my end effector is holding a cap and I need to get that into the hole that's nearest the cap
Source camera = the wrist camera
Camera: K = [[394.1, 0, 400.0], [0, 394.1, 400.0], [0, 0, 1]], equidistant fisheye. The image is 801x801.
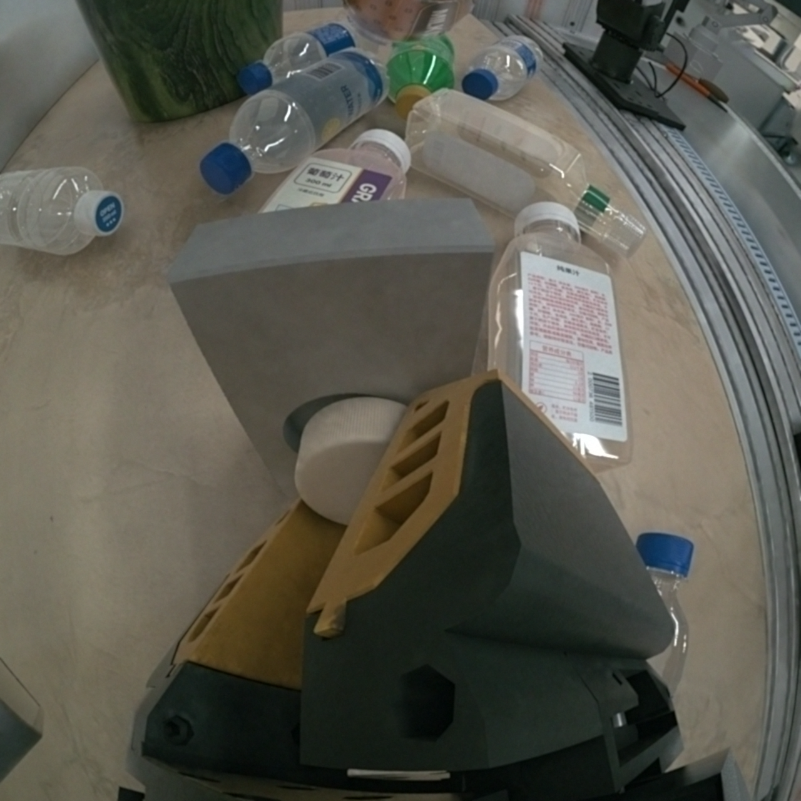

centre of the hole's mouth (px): (350, 435)
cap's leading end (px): (369, 449)
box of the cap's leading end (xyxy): [302, 396, 437, 491]
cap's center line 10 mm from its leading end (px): (367, 479)
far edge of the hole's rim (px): (352, 466)
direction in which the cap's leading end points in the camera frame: [-0.01, -0.63, 0.77]
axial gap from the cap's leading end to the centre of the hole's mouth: 4.4 mm
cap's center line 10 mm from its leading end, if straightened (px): (371, 484)
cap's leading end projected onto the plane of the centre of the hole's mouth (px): (368, 435)
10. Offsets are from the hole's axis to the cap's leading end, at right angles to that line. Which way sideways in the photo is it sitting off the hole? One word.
right
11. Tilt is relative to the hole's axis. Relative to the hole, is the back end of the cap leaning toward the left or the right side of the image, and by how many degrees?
Toward the left side, 5 degrees
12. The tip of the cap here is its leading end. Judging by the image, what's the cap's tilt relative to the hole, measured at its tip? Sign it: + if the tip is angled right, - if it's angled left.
5°
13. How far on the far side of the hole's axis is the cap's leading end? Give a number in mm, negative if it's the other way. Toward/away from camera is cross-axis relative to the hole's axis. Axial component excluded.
0.5
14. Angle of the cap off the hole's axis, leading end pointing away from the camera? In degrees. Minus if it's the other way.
13
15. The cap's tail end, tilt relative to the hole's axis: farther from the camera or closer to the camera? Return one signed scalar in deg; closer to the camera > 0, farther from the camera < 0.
13
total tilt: 14 degrees
